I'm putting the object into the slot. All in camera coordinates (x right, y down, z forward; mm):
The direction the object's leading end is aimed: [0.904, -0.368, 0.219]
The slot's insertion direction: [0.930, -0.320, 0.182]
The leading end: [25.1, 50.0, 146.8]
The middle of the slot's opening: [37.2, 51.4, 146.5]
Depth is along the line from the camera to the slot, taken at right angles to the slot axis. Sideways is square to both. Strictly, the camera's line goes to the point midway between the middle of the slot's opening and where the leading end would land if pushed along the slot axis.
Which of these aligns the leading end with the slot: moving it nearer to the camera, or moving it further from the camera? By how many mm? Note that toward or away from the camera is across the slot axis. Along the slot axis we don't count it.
Nearer, 0.1 mm

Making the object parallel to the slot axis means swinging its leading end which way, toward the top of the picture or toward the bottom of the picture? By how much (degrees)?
Down, 4°

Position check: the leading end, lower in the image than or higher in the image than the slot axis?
Higher

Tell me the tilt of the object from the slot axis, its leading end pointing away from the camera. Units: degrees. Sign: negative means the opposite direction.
1
